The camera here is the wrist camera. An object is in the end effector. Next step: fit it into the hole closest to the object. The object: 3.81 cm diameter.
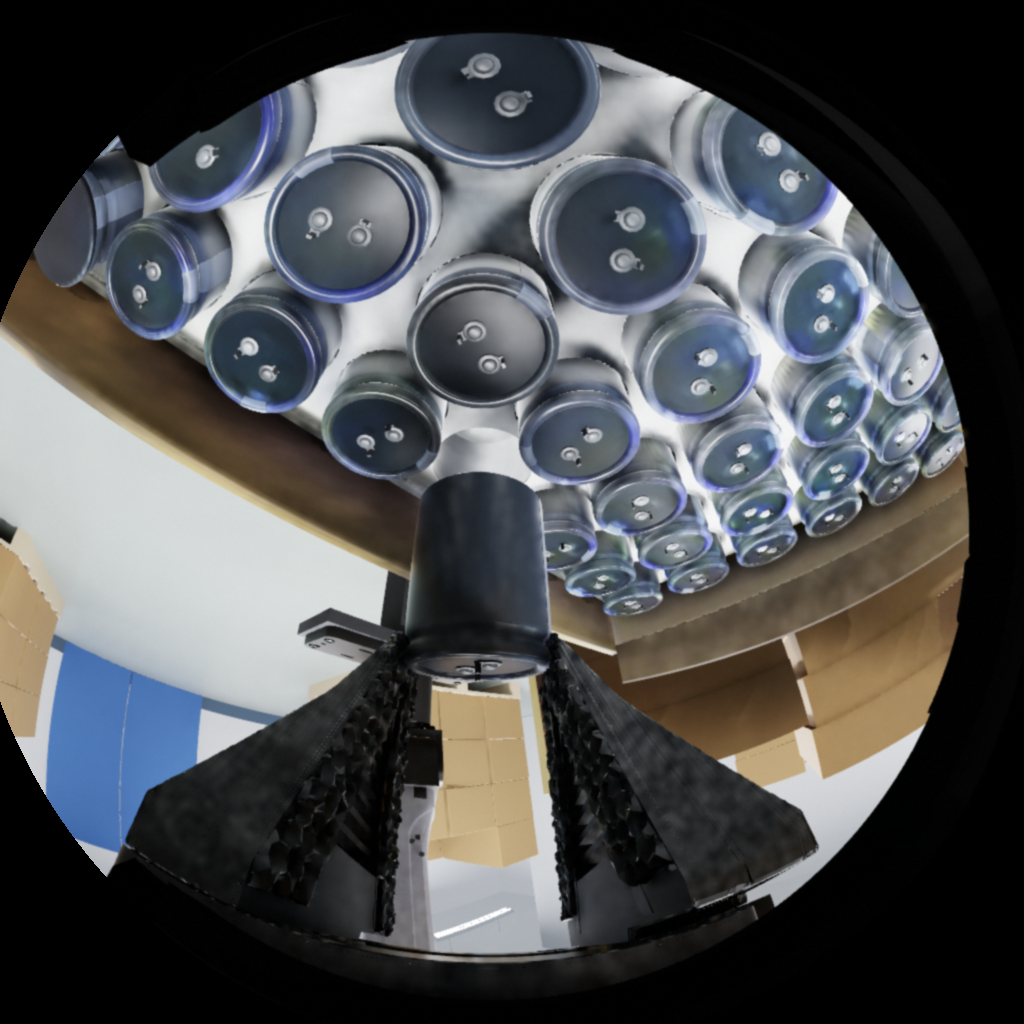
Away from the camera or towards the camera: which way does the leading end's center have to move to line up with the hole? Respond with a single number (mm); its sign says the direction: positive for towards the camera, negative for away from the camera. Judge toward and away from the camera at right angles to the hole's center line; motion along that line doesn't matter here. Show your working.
Leading end at (480, 508), hole at (482, 465)
Gap along the axis ≈ 31.5 mm
Pushed straight in, it lands at (483, 439)
Its miss has a component of 26.2 px towards the camera
Scale that way ≈ 1.85 px/mm
Offset = 26.2 / 1.85 = 14.2 mm
=> -14.2
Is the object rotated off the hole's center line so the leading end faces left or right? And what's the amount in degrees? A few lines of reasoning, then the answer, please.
Leading end at (480, 508)
50 mm back along its center line: (478, 670)
If it were straight, that would be at (476, 669)
The difference has a component of 1.7 px right
At about 3.97 px/mm, that's 1.7 / 3.97 = 0.4 mm
Its rear end leans asin(0.4 / 50) = 0° that way
=> 0°
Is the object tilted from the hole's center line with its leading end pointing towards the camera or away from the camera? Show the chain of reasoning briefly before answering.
If it were straight, the object would be seen about 53° from end-on
It's seen about 55° from end-on
Its rear end leans 55 - 53 = 2° away from the camera, so its leading end points towards the camera
=> towards
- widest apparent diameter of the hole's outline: 99 px
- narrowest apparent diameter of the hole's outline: 68 px
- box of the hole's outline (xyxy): [433, 428, 532, 496]
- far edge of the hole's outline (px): (481, 497)
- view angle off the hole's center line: 47°
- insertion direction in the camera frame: [-0.02, -0.81, 0.59]
